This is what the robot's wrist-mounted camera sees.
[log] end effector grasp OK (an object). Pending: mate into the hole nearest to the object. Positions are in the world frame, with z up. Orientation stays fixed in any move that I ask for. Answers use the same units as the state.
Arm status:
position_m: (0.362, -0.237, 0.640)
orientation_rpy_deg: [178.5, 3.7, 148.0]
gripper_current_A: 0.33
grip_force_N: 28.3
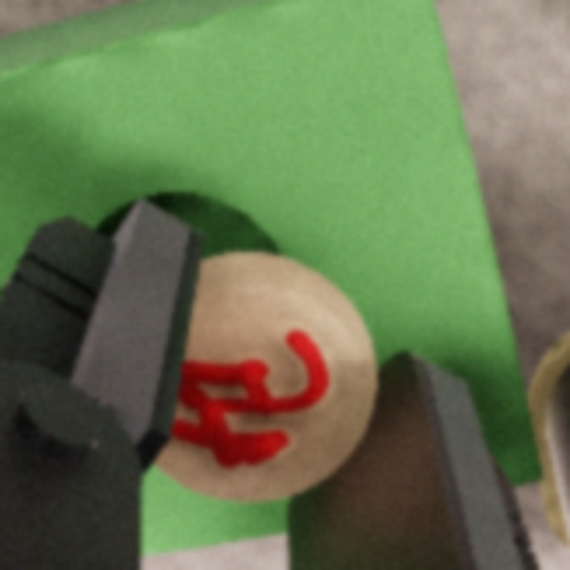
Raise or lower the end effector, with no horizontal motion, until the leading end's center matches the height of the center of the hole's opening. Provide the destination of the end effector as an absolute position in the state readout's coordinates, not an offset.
(0.362, -0.237, 0.622)
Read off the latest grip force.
28.3 N
